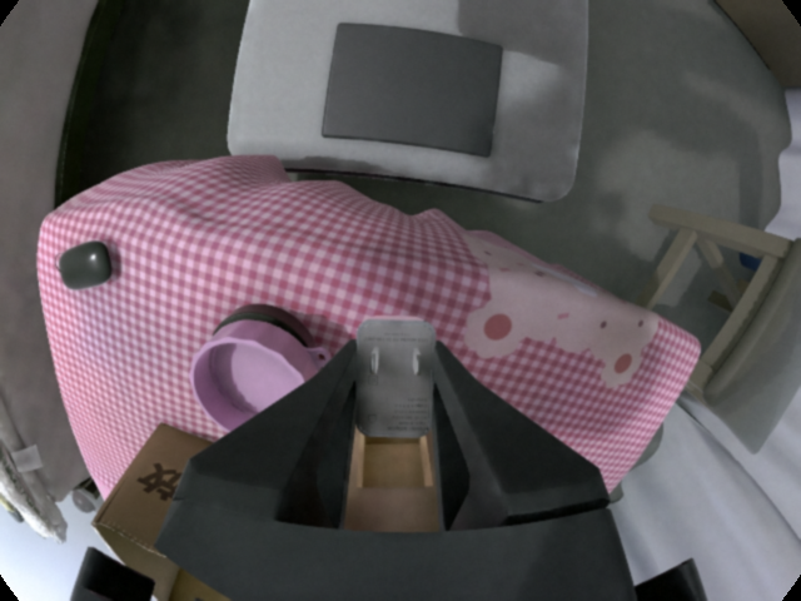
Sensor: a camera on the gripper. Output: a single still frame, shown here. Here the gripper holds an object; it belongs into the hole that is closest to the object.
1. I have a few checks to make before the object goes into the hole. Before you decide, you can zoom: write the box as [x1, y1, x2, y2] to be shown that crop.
[270, 240, 560, 530]
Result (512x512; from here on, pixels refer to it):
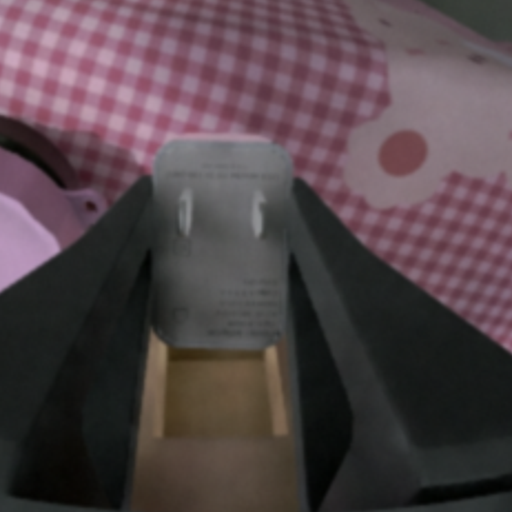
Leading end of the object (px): (218, 313)
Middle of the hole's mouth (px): (217, 362)
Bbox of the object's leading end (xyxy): [158, 284, 278, 349]
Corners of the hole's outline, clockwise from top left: (162, 301), (268, 300), (288, 434), (152, 437)
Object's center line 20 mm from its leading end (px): (220, 227)
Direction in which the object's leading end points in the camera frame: [-0.03, 1.00, -0.02]
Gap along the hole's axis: 16.3 mm
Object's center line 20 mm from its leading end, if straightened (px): (218, 241)
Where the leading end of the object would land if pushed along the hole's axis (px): (218, 361)
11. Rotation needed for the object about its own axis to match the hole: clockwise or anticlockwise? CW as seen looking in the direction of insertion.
Anticlockwise
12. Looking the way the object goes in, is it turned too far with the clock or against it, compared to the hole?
With it
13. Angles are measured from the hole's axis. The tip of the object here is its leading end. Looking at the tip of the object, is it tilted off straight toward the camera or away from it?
Toward
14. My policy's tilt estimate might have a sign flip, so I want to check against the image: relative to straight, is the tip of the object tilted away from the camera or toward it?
The tip is tilted toward the camera.
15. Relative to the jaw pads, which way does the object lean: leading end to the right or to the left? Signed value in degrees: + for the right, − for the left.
0
